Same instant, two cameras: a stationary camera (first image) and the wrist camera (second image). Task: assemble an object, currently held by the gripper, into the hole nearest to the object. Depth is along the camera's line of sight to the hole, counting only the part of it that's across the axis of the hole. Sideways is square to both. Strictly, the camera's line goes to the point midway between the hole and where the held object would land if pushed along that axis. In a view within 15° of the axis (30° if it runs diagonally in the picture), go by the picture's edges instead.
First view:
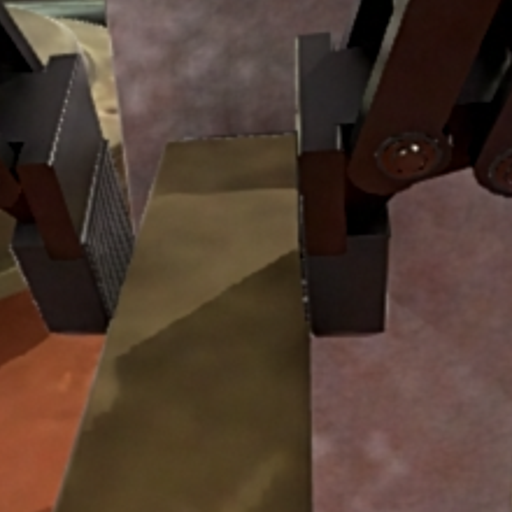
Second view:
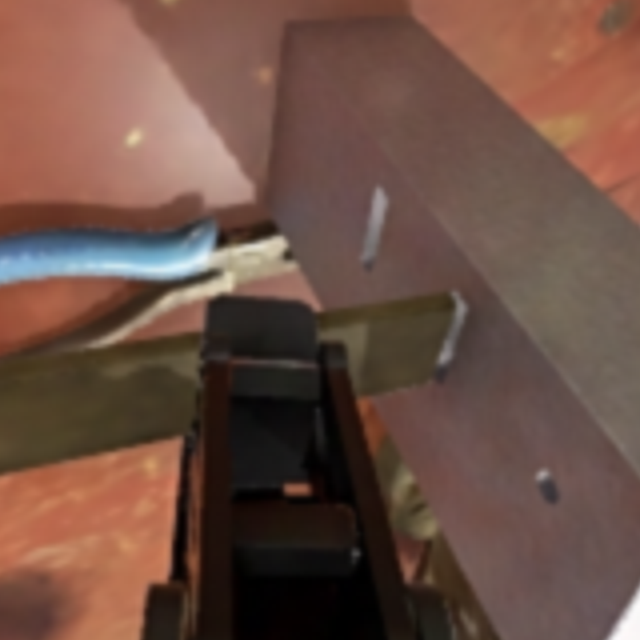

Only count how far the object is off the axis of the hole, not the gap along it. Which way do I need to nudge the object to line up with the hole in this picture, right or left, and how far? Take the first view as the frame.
Right, 3.1 mm
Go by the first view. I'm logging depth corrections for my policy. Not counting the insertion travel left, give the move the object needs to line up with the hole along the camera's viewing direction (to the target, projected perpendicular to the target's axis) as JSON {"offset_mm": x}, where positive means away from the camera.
{"offset_mm": 1.6}
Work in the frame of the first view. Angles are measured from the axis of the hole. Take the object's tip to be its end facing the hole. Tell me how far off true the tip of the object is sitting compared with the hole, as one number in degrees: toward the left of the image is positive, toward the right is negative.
-3°
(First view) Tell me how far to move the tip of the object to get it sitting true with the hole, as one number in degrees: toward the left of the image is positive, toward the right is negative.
3°
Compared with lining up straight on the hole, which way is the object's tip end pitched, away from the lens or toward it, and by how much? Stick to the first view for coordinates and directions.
Toward the lens, 2°
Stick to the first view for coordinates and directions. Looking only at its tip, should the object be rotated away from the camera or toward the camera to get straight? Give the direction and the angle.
Away from the camera, 2°
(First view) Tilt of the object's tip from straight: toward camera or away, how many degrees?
Toward, 2°
